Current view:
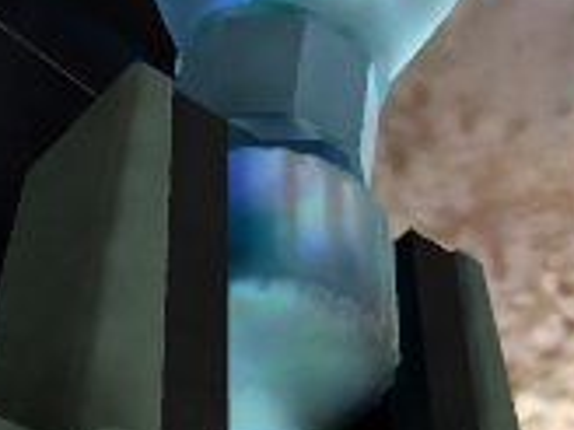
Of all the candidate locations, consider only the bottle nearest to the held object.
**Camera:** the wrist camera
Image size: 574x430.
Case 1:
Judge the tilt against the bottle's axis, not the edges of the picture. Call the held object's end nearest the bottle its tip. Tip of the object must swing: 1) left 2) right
2
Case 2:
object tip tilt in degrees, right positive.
-7
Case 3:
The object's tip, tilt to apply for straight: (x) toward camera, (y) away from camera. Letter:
x
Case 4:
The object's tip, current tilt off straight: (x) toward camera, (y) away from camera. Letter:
y
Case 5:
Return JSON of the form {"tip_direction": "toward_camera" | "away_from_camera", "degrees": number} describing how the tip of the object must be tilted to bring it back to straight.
{"tip_direction": "toward_camera", "degrees": 6}
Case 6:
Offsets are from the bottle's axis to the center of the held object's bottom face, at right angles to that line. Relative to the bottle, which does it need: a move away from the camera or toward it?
away
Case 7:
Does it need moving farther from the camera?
Yes.
